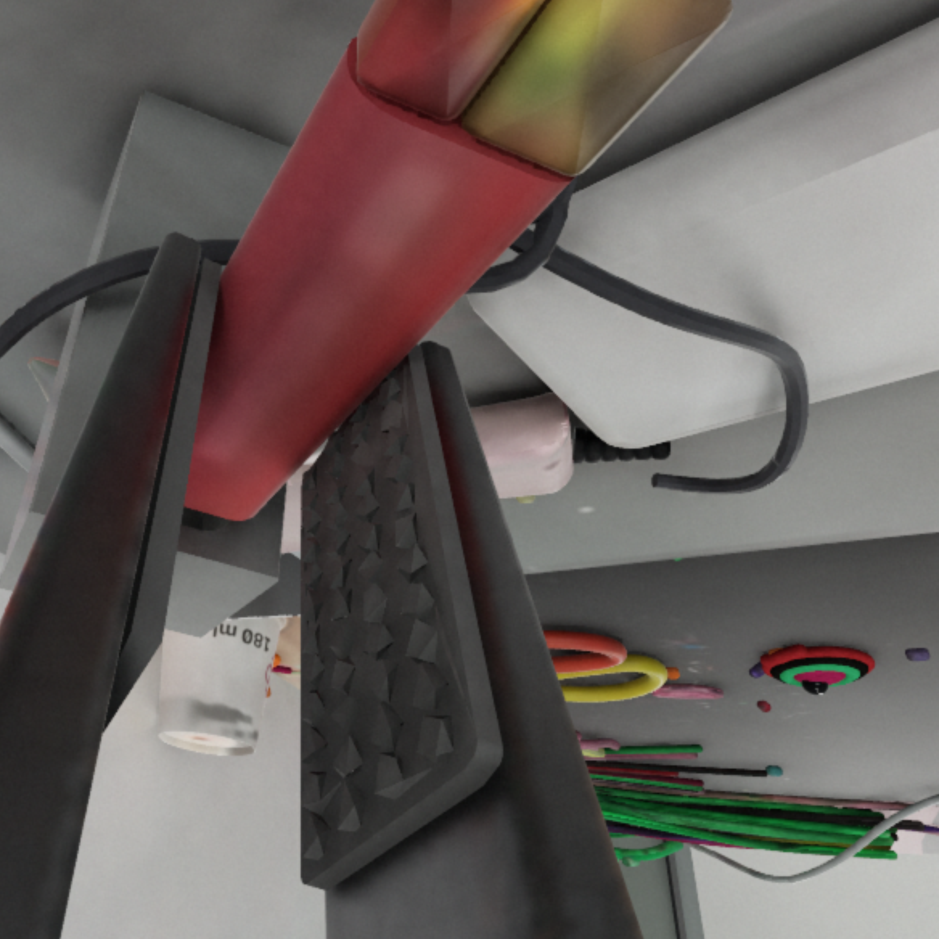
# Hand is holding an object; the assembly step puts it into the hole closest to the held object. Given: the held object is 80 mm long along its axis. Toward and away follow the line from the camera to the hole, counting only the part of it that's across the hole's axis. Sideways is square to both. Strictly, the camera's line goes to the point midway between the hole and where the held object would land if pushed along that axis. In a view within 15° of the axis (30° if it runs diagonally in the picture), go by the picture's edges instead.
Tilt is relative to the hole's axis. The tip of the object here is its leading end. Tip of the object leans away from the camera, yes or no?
No

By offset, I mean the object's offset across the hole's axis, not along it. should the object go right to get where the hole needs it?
no

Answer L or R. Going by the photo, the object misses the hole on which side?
R
